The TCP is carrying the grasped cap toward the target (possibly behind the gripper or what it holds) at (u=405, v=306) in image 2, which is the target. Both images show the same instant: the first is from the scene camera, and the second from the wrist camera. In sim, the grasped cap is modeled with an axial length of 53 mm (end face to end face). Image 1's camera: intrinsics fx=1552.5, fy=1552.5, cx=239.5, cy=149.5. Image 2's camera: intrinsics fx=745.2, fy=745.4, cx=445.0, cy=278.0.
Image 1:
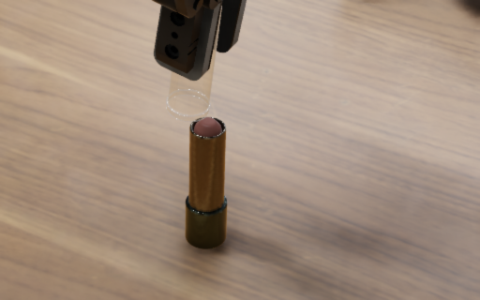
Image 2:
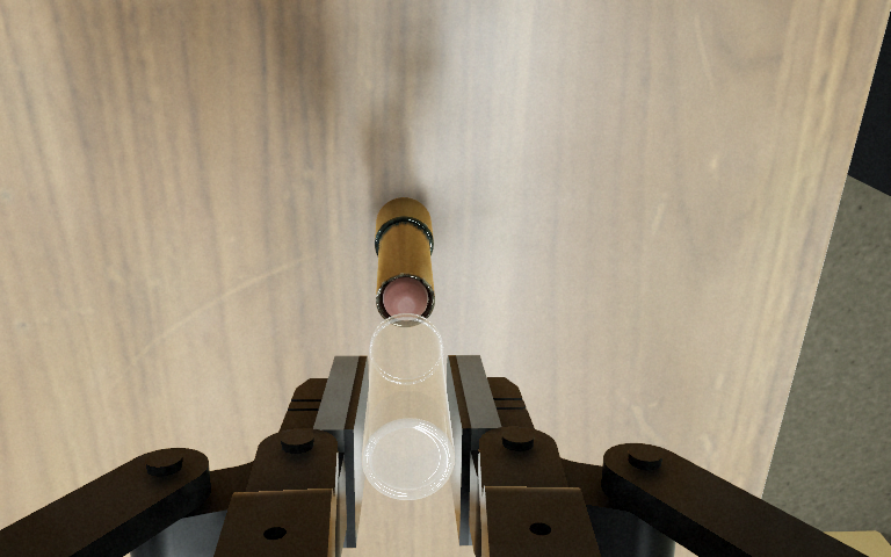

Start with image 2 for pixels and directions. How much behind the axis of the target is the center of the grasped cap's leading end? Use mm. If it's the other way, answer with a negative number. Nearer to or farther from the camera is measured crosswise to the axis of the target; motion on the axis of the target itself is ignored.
9.6
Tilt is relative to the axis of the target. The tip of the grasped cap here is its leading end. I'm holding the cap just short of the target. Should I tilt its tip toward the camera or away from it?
Toward the camera.
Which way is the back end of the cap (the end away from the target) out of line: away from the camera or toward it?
Toward it
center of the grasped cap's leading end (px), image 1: (187, 108)
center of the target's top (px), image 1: (208, 121)
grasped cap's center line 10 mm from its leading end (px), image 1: (190, 89)
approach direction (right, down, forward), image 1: [-0.03, 0.80, 0.60]
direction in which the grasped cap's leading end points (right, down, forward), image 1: [-0.11, 0.77, 0.63]
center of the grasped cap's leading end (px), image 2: (406, 346)
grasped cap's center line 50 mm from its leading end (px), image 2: (408, 454)
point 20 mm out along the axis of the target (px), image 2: (406, 345)
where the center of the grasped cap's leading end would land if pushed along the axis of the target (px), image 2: (406, 340)
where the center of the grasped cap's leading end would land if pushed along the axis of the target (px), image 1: (187, 114)
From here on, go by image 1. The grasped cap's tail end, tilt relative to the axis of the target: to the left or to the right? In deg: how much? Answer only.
right, 4.9°
